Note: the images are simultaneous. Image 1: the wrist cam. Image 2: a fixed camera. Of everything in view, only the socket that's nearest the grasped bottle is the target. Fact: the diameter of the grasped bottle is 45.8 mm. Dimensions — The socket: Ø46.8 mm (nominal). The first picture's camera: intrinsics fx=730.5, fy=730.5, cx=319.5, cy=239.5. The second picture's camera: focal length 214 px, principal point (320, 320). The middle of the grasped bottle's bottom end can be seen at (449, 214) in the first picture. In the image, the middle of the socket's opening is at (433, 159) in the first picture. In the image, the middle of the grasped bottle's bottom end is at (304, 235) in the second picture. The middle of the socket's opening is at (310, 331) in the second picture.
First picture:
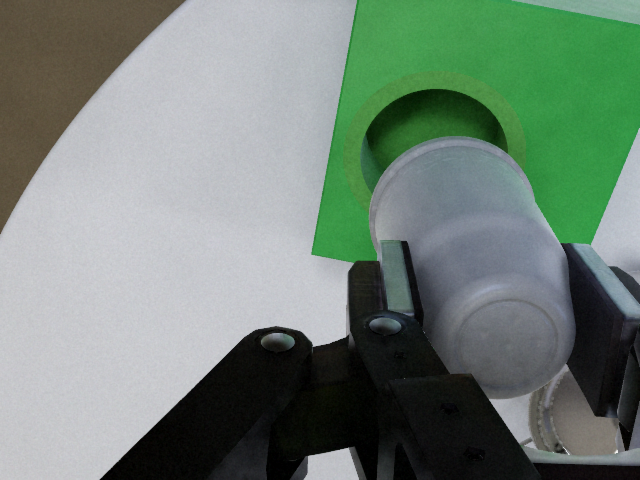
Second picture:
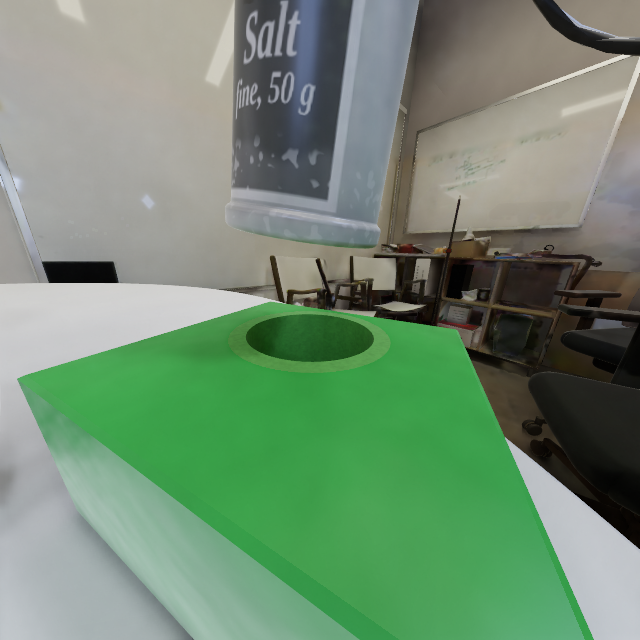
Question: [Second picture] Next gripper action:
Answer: Tilt the grasped bottle's back end 6° left and 8° farther from the camera, pivoting on its leading end. Shift the grasped bottle 2.7 mm right and 3.2 mm farther from the camera. Then slide it straight in.
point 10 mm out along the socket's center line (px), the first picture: (434, 172)
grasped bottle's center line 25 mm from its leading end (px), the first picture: (464, 249)
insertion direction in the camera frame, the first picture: [0.11, -0.51, 0.86]
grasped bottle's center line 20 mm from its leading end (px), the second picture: (312, 159)
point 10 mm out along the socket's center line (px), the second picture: (311, 306)
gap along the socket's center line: 33.8 mm
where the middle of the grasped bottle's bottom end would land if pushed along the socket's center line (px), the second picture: (303, 334)
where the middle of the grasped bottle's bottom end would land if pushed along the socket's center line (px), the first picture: (445, 164)
